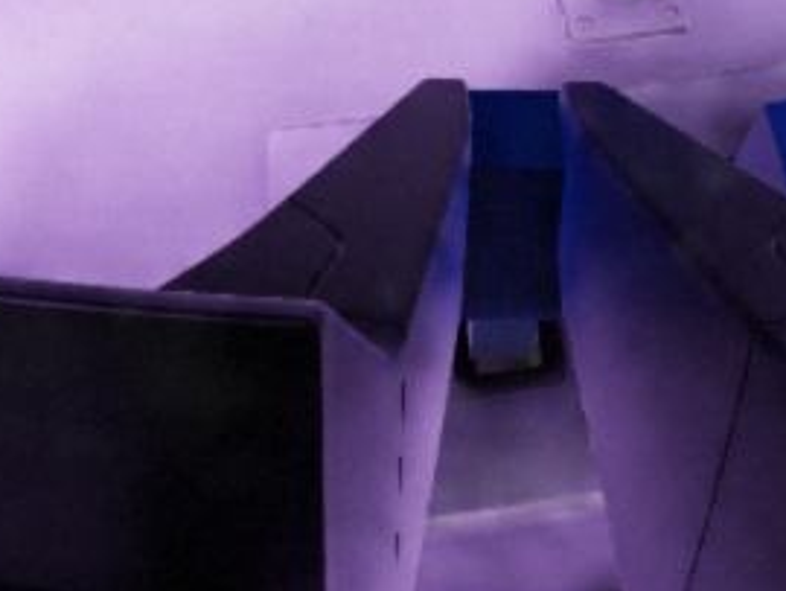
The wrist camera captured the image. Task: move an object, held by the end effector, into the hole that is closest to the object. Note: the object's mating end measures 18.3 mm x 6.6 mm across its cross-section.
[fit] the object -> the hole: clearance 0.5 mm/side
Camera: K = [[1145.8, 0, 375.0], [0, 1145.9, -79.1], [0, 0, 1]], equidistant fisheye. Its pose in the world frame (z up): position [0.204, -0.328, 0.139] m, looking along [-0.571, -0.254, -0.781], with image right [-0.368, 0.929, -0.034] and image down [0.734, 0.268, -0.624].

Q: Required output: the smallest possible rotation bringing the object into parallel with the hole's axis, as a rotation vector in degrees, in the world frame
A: [-4, 13, 0]
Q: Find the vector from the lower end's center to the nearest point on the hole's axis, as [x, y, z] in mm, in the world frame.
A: [-1.9, -0.3, 0.0]
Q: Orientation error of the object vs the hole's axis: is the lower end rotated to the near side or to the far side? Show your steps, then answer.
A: If it were straight, the object would be seen about 21° from end-on
It's seen about 34° from end-on
Its top leans 34 - 21 = 13° to the far side, so its lower end points to the near side
=> near side
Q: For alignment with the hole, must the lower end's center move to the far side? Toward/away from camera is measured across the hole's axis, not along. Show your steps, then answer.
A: Lower end at (497, 287), hole at (496, 290)
Gap along the axis ≈ 6.3 mm
Pushed straight in, it lands at (494, 306)
Its miss has a component of 16.2 px to the near side
Scale that way ≈ 8.19 px/mm
Offset = 16.2 / 8.19 = 2.0 mm
=> yes
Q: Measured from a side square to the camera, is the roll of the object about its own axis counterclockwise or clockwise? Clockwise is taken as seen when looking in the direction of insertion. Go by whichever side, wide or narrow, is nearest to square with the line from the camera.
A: counterclockwise
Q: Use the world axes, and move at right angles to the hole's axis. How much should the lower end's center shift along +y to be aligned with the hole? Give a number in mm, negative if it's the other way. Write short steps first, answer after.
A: Move right ≈ 0.0 mm, along [-0.17, 0.99, 0.00]
Move to the far side ≈ 2.0 mm, along [-0.99, -0.17, 0.00]
y: 0.0 × 0.99 + 2.0 × -0.17 = -0.3 mm
=> -0.3
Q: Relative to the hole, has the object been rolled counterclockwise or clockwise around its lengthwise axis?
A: clockwise
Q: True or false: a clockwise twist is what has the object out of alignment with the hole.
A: True
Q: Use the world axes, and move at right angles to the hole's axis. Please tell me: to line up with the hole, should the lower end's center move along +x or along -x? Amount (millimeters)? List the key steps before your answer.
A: Move right ≈ 0.0 mm, along [-0.17, 0.99, 0.00]
Move to the far side ≈ 2.0 mm, along [-0.99, -0.17, 0.00]
x: 0.0 × -0.17 + 2.0 × -0.99 = -2.0 mm
=> 2.0 mm -x
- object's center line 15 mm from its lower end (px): (508, 202)
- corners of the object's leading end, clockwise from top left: (465, 220), (523, 220), (531, 359), (468, 359)
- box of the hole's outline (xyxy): [451, 209, 544, 375]
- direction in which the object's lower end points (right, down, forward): [0.01, 0.79, 0.61]
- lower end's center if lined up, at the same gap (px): (500, 270)
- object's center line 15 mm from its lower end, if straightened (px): (506, 233)
